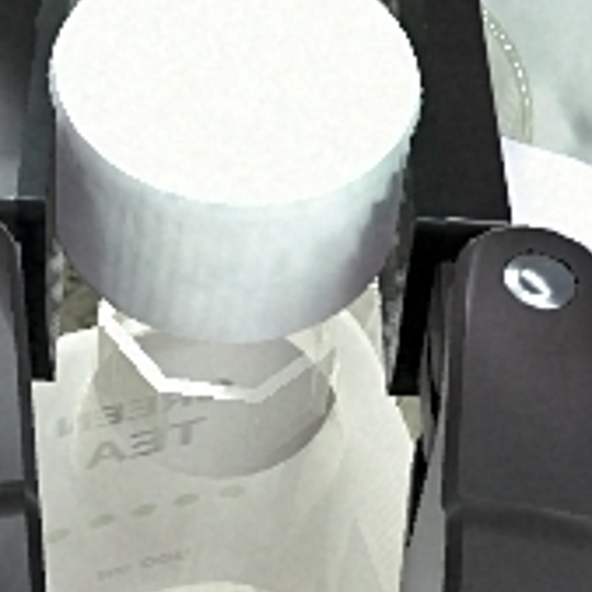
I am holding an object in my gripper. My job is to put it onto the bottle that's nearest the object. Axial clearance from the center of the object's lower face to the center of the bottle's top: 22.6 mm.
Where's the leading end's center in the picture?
(223, 199)
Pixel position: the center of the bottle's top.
(222, 291)
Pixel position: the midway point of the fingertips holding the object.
(227, 2)
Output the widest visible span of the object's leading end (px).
348 px
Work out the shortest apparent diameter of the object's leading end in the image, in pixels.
267 px
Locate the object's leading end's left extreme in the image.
(49, 183)
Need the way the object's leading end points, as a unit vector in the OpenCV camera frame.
[-0.06, 0.72, 0.69]
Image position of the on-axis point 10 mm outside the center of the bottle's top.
(226, 234)
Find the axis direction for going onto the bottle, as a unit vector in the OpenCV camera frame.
[-0.04, 0.66, 0.75]
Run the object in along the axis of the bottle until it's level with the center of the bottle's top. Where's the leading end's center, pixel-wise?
(213, 335)
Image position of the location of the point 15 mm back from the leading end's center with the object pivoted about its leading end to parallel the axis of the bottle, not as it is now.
(232, 91)
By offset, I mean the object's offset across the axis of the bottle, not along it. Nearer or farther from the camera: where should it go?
farther
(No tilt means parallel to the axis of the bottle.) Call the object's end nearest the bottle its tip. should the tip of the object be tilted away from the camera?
yes
